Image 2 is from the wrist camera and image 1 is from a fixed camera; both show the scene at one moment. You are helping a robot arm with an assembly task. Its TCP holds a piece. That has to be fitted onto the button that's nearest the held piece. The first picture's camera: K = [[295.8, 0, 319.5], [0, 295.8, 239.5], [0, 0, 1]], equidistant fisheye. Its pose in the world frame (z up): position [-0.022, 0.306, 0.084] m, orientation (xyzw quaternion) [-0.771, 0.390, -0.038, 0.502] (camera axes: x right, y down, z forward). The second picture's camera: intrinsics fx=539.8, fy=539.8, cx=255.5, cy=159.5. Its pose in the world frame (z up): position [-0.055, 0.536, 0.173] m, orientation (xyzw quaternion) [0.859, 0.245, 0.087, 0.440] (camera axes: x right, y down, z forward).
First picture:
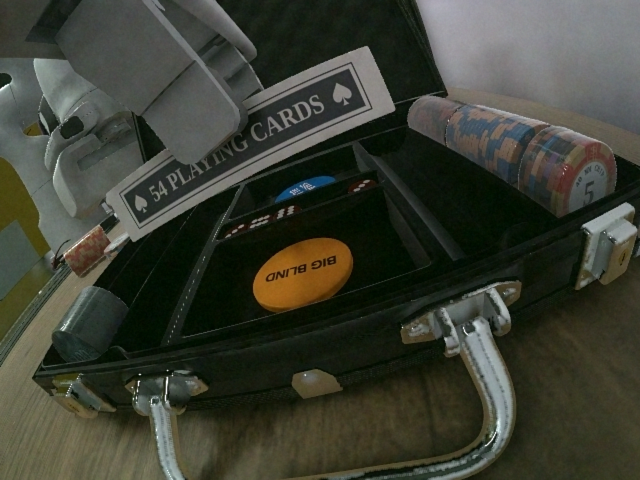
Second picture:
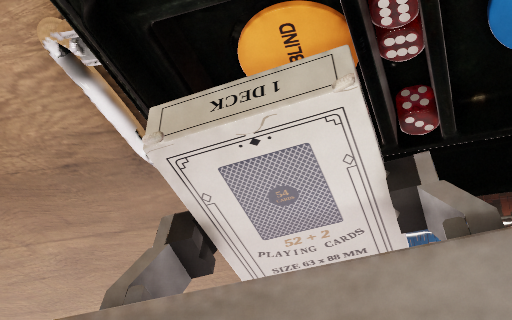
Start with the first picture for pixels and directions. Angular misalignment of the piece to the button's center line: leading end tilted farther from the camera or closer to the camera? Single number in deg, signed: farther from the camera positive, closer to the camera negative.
-8

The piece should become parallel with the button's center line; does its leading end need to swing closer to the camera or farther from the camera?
farther

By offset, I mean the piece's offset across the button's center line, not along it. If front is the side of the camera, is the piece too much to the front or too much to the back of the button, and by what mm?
Too much to the front, 4.7 mm.

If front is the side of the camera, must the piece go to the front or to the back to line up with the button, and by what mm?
To the back, 4.7 mm.

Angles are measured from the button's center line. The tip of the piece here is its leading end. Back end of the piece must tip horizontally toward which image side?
Right

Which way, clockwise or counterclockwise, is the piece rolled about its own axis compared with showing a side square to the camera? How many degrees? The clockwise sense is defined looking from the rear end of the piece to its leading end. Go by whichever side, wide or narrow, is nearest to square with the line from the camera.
13° clockwise
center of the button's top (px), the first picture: (299, 268)
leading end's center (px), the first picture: (262, 162)
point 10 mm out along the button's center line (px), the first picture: (291, 251)
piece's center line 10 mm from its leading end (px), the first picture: (250, 138)
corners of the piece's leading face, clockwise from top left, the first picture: (132, 243), (198, 192), (361, 113), (397, 110)
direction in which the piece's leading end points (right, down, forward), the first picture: [0.42, 0.83, 0.37]
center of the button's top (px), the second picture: (298, 56)
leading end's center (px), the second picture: (290, 171)
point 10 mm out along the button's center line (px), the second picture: (297, 74)
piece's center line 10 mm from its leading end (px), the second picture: (292, 192)
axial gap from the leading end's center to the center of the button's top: 52.1 mm
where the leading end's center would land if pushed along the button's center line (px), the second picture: (293, 68)
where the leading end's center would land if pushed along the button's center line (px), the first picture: (311, 269)

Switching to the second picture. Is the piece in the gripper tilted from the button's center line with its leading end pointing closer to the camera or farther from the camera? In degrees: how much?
7° farther

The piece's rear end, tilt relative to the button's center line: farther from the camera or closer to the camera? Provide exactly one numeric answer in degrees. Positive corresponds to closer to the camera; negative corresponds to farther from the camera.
7
